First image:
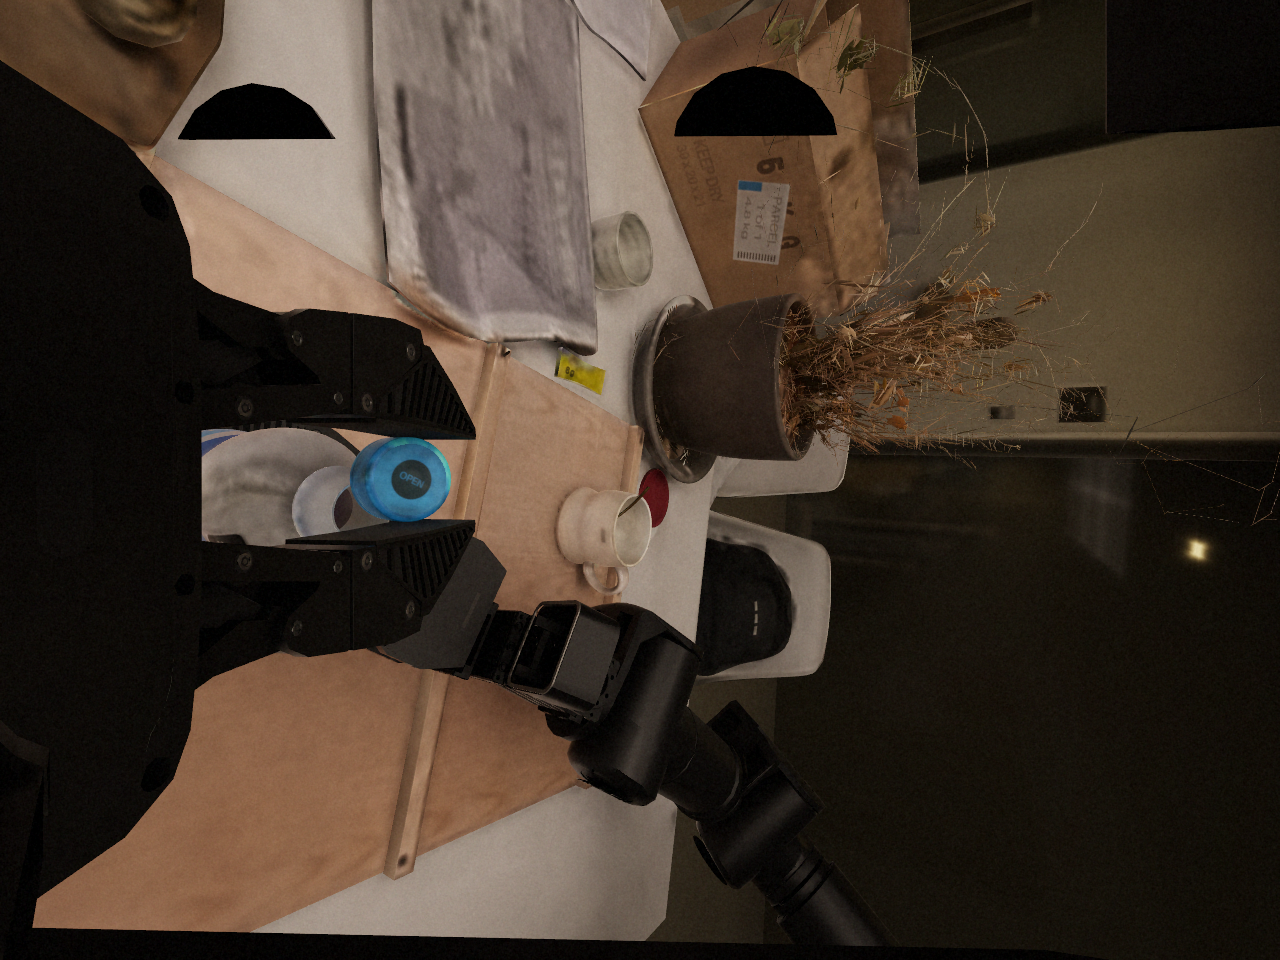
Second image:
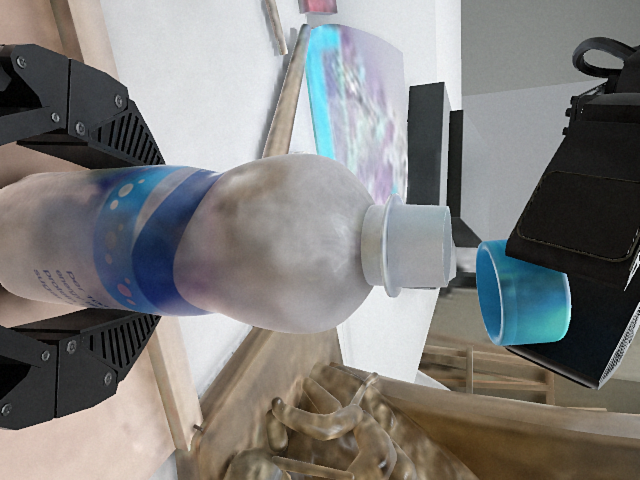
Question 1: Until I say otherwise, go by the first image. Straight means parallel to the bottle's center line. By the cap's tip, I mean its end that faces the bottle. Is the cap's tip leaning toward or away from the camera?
It's leaning away from the camera.
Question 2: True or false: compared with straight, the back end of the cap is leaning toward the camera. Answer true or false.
true
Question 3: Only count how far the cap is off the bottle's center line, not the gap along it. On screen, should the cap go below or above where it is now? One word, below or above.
below
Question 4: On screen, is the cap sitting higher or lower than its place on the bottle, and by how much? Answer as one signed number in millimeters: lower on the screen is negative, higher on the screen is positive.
+13.3 mm
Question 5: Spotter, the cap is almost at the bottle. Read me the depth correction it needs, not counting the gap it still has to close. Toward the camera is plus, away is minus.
+3.5 mm
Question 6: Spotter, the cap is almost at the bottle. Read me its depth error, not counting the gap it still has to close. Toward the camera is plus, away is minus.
-3.5 mm
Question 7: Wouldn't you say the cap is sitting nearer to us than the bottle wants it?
No
